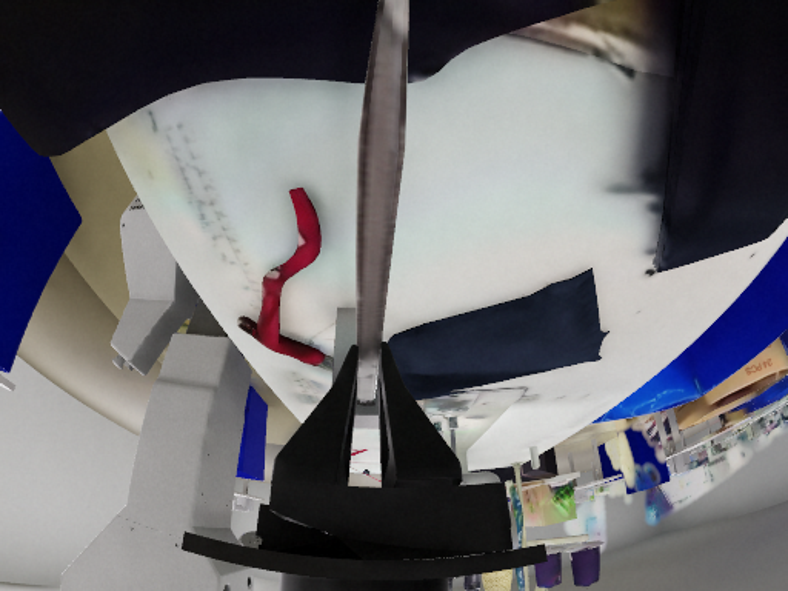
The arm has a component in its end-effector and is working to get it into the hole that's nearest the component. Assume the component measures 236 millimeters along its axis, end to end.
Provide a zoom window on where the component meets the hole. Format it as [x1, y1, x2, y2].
[280, 310, 440, 470]
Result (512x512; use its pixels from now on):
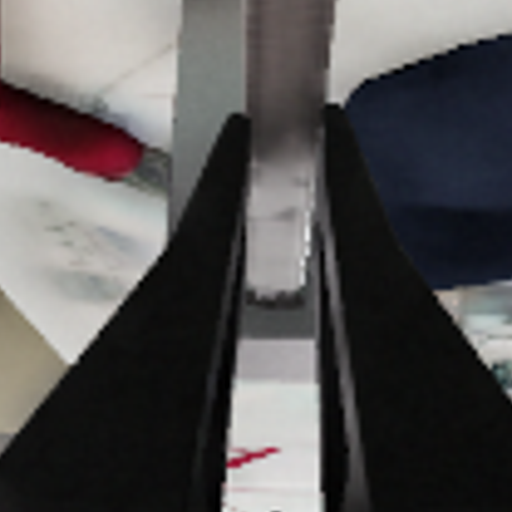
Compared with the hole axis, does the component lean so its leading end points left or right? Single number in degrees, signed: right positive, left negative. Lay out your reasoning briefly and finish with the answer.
Leading end at (275, 285)
50 mm back along its center line: (280, 187)
If it were straight, that would be at (276, 181)
The difference has a component of 4.5 px right
At about 6.03 px/mm, that's 4.5 / 6.03 = 0.7 mm
Its back end leans asin(0.7 / 50) = 1° that way, so its leading end points left
Answer: -1
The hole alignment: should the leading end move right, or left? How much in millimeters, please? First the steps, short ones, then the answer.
Leading end at (275, 285), hole at (274, 299)
Gap along the axis ≈ 15.1 mm
Pushed straight in, it lands at (275, 309)
Its miss has a component of 0.8 px right
Scale that way ≈ 4.56 px/mm
Offset = 0.8 / 4.56 = 0.2 mm
Answer: Left, 0.2 mm
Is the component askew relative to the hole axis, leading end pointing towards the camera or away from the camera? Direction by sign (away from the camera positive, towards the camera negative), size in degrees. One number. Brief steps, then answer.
Leading end at (275, 285)
50 mm back along its center line: (280, 187)
If it were straight, that would be at (276, 181)
The difference has a component of 6.0 px towards the camera
At about 5.4 px/mm, that's 6.0 / 5.4 = 1.1 mm
Its back end leans asin(1.1 / 50) = 1° that way, so its leading end points away from the camera
Answer: 1
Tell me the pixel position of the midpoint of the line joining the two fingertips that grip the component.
(284, 131)
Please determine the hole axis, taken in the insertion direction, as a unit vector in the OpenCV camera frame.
[-0.07, 0.61, 0.79]
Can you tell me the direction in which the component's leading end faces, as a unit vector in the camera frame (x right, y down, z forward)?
[-0.09, 0.59, 0.80]
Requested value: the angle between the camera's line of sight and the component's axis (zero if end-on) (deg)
19 degrees
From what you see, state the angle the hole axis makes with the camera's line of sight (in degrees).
20 degrees
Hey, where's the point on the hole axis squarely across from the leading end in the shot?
(274, 275)
